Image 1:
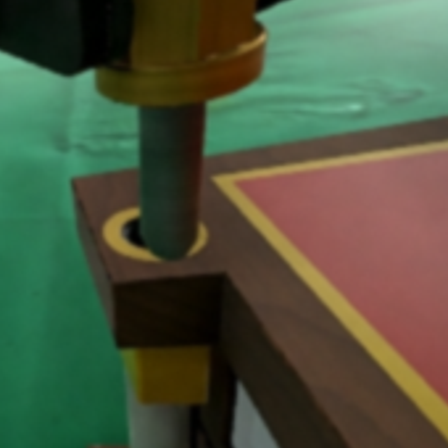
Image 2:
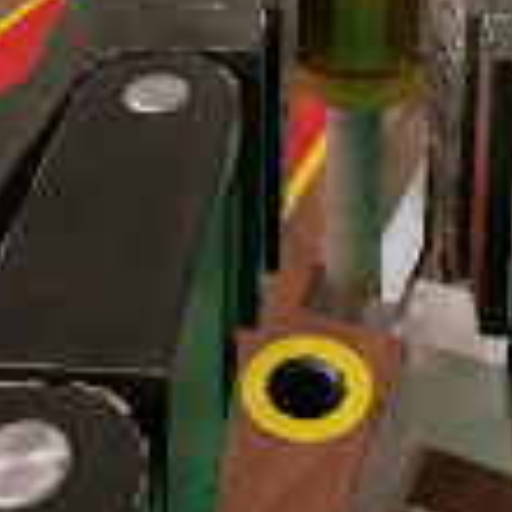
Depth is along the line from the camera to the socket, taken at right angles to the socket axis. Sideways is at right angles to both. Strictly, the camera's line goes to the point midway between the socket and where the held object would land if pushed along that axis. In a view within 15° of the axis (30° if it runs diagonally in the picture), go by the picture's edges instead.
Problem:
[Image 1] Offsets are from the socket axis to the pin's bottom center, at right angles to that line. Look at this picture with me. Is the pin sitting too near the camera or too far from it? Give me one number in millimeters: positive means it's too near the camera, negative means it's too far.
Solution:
+9.7 mm

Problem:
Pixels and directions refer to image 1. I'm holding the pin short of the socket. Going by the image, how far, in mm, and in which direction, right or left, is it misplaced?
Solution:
1.8 mm, right

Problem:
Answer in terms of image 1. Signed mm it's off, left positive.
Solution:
-1.8 mm

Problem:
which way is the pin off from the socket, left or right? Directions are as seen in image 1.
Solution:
right
